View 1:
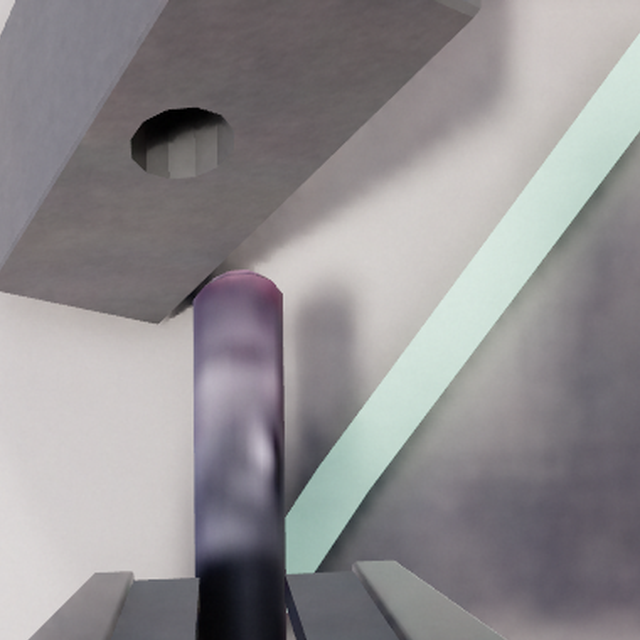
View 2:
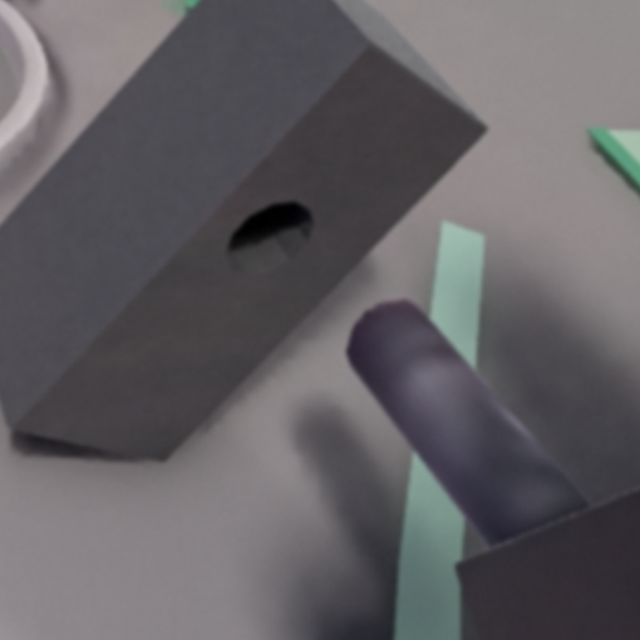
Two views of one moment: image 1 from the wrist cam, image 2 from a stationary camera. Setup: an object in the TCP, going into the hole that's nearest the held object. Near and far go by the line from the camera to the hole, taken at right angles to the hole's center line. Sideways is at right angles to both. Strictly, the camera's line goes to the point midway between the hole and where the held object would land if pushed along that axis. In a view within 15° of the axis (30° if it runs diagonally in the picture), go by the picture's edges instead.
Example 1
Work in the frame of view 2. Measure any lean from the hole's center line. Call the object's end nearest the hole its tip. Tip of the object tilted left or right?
Left

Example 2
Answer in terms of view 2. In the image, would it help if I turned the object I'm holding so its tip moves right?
Yes

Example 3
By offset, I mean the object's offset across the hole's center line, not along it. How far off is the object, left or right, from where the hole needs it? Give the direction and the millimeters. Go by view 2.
5.4 mm right

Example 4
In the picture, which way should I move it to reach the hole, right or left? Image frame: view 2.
left

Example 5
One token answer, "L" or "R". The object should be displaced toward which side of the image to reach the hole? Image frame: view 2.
L

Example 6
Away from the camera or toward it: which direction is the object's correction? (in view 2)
Toward the camera.

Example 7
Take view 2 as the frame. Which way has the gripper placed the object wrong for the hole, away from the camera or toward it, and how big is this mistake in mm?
Away from the camera, 3.6 mm.

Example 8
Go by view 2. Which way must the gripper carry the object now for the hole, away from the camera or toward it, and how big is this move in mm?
Toward the camera, 3.6 mm.

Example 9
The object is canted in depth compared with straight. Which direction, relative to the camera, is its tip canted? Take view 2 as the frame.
Away from the camera

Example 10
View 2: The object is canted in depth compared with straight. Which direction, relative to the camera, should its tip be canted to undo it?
Toward the camera

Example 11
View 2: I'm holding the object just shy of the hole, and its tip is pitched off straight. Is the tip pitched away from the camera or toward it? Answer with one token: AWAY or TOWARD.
AWAY
